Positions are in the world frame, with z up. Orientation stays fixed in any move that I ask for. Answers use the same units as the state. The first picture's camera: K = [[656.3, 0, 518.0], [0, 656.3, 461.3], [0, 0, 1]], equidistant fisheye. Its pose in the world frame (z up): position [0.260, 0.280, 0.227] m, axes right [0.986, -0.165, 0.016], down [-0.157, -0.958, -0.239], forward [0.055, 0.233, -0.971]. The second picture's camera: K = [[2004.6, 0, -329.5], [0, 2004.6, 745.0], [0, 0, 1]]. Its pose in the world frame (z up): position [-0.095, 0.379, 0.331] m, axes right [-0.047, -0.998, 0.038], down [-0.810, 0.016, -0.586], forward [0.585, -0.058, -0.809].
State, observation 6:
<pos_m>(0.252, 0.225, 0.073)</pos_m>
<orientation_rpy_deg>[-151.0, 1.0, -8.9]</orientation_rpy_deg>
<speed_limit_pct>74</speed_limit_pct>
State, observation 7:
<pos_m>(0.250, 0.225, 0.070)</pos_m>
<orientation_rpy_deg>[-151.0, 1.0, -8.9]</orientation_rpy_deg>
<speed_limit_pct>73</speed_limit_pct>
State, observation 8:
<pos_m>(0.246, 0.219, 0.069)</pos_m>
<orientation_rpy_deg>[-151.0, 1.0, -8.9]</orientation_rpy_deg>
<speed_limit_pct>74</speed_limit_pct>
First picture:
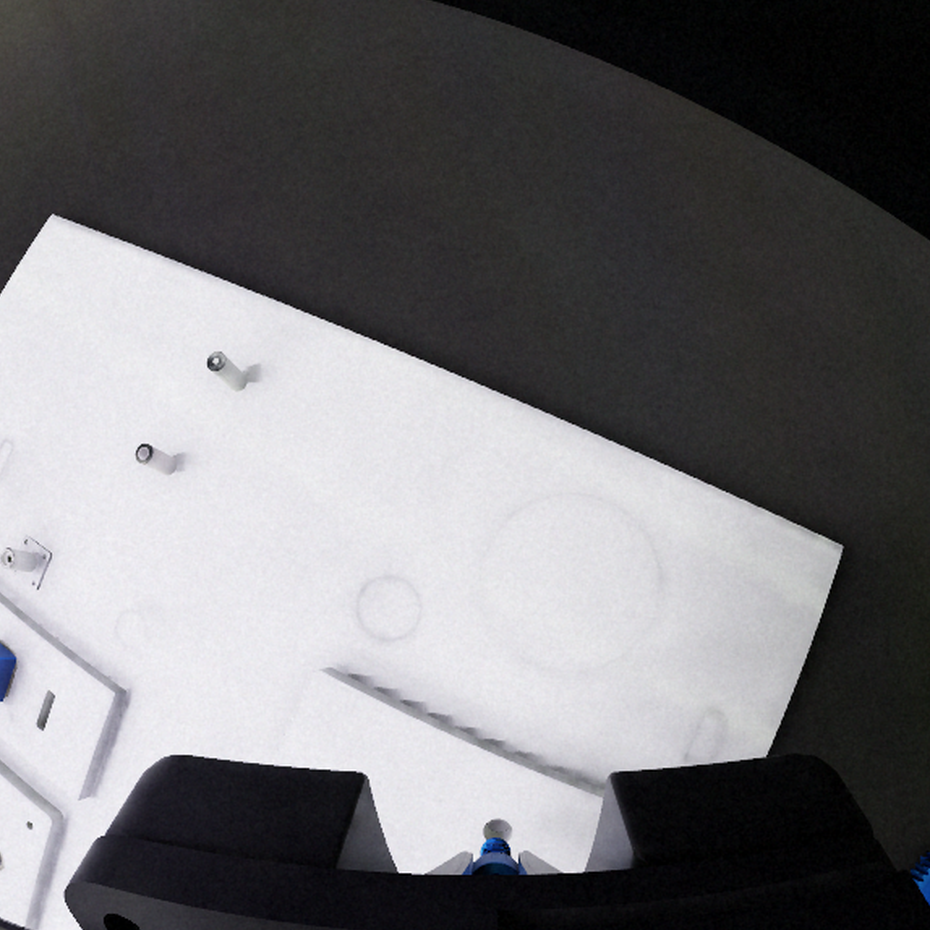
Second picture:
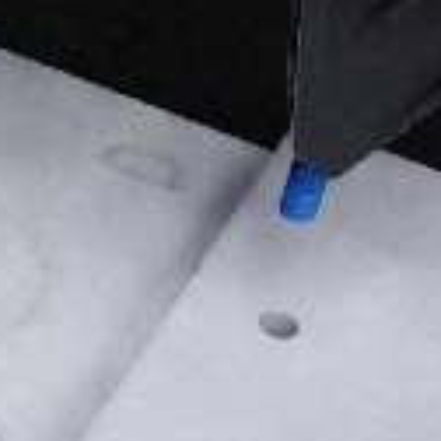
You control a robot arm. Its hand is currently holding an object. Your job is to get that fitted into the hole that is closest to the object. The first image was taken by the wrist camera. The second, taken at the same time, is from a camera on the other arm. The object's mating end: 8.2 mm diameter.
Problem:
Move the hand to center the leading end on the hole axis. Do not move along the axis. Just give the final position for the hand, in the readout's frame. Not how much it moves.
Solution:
(0.245, 0.214, 0.069)
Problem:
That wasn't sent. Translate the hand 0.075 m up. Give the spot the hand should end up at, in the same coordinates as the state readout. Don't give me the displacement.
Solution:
(0.246, 0.219, 0.144)
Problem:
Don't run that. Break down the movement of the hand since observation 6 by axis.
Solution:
(-0.006, -0.006, -0.004)
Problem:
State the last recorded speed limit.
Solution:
74%
